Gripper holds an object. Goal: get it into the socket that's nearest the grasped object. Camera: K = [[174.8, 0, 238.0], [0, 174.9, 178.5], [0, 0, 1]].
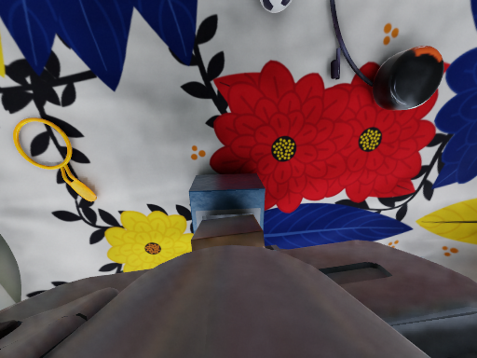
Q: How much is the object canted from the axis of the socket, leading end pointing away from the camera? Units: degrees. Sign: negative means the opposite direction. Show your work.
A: If it were straight, the object would be seen about 40° from end-on
It's seen about 22° from end-on
Its rear end leans 40 - 22 = 18° nearer to the camera, so its leading end points further from the camera
Answer: 18

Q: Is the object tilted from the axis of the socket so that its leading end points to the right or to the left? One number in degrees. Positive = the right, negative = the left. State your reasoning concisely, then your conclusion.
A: Leading end at x=230, y=242
10 mm back along its center line: x=230, y=246
If it were straight, that would be at x=230, y=248
The difference has a component of 0.1 px to the left
At about 0.93 px/mm, that's 0.1 / 0.93 = 0.1 mm
Its rear end leans asin(0.1 / 10) = 1° that way, so its leading end points to the right
Answer: 1

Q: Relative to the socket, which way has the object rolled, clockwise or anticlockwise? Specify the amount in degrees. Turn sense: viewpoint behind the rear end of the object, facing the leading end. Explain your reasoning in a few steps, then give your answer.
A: Across its leading end, its midline runs from x=204, y=246 to x=256, y=239
Matched to the socket, that would run from x=204, y=243 to x=256, y=241
So it's rolled about 5° anticlockwise
Answer: 5° anticlockwise

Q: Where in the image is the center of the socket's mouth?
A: x=229, y=236

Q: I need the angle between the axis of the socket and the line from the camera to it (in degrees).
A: 38

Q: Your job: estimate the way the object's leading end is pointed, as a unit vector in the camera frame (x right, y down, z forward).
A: [-0.05, -0.03, 1.00]

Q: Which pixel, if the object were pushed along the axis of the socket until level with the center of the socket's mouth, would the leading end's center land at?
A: x=230, y=236
